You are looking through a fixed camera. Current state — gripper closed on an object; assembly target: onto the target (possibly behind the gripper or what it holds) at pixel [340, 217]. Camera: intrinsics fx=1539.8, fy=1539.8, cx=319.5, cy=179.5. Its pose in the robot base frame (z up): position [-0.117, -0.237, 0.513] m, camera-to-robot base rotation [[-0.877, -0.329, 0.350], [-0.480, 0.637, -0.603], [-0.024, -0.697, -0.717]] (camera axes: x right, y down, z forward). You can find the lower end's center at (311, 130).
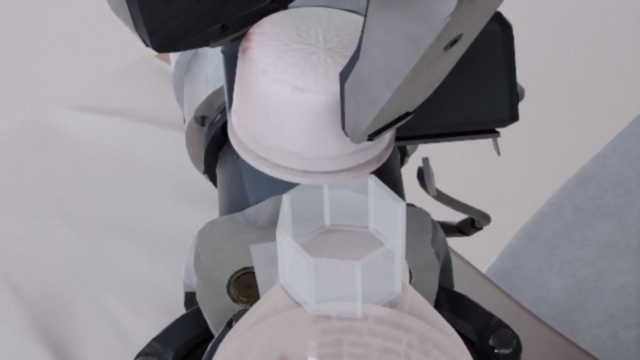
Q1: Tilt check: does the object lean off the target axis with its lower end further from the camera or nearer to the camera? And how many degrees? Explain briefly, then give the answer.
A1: If it were straight, the object would be seen about 46° from end-on
It's seen about 52° from end-on
Its upper end leans 52 - 46 = 6° further from the camera, so its lower end points nearer to the camera
Final answer: 6° nearer

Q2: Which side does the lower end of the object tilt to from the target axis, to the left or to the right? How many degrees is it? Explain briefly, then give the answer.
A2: Lower end at (311, 130)
10 mm back along its center line: (315, 90)
If it were straight, that would be at (310, 93)
The difference has a component of 5.3 px to the right
At about 5.12 px/mm, that's 5.3 / 5.12 = 1.0 mm
Its upper end leans asin(1.0 / 10) = 6° that way, so its lower end points to the left
Final answer: 6° left

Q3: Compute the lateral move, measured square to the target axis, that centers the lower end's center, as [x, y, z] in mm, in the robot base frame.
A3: [-8.8, 4.6, 0.0]

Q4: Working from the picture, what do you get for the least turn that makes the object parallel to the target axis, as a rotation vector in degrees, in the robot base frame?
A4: [-8, 2, 0]

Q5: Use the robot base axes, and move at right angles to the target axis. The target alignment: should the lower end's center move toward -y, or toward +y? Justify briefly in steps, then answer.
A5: Move to the right ≈ 5.4 mm, along [-0.87, -0.50, 0.00]
Move further from the camera ≈ -8.4 mm, along [0.50, -0.87, 0.00]
y: 5.4 × -0.5 + -8.4 × -0.87 = 4.6 mm
Final answer: +y

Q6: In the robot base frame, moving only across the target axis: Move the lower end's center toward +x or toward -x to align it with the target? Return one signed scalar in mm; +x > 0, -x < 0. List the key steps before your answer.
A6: Move to the right ≈ 5.4 mm, along [-0.87, -0.50, 0.00]
Move further from the camera ≈ -8.4 mm, along [0.50, -0.87, 0.00]
x: 5.4 × -0.87 + -8.4 × 0.5 = -8.9 mm
Final answer: -8.9

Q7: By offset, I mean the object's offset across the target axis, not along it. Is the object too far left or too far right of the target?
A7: left

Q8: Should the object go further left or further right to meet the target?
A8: right

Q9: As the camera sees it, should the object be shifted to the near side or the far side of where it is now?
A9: the near side

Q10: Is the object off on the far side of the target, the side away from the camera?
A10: Yes
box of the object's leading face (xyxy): [227, 80, 394, 184]
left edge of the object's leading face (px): (227, 126)
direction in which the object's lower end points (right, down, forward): [-0.08, 0.76, 0.64]
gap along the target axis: 16.7 mm
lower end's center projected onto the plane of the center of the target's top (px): (313, 188)
